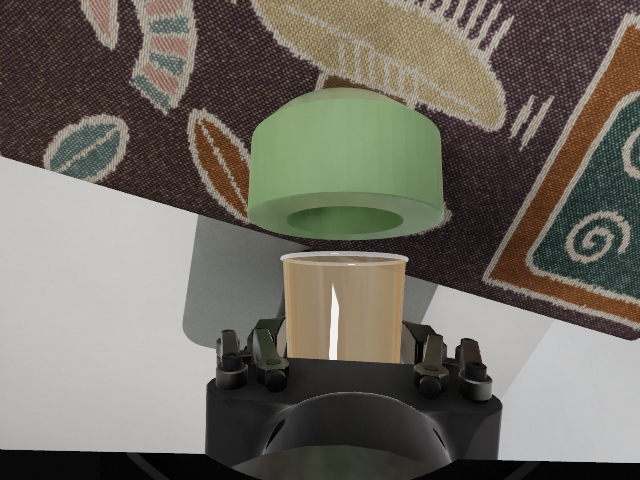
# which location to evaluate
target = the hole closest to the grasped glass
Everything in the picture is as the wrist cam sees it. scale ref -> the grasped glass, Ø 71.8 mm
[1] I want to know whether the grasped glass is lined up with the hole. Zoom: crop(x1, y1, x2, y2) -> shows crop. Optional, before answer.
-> crop(170, 80, 490, 400)
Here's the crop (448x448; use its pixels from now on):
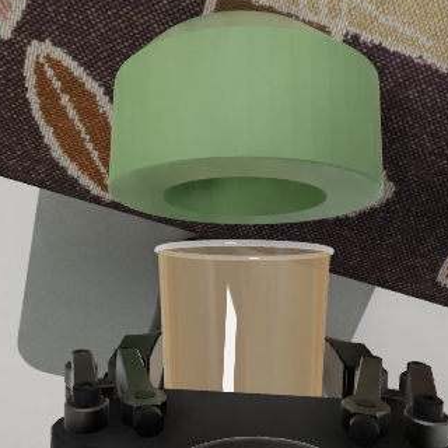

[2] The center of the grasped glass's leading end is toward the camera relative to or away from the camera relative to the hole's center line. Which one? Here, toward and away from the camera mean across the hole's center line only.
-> toward

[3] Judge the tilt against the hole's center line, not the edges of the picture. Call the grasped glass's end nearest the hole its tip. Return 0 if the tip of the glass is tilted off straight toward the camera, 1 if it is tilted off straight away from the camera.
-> 0

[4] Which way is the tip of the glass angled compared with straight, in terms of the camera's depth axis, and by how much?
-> Toward the camera, 3°

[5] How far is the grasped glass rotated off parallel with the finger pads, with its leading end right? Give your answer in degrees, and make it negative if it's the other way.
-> -1
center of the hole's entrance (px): (243, 199)
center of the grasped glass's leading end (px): (243, 248)
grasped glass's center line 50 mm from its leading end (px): (242, 375)
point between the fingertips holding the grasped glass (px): (240, 337)
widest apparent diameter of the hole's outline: 165 px
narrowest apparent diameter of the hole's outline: 39 px
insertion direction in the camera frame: [0.02, -0.98, 0.19]
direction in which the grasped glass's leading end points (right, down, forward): [0.02, -0.99, 0.14]
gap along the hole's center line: 26.4 mm
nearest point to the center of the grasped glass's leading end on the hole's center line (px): (243, 256)
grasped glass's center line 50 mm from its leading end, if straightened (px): (242, 376)
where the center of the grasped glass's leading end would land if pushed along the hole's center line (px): (243, 185)
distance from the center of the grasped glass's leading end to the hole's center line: 23.8 mm
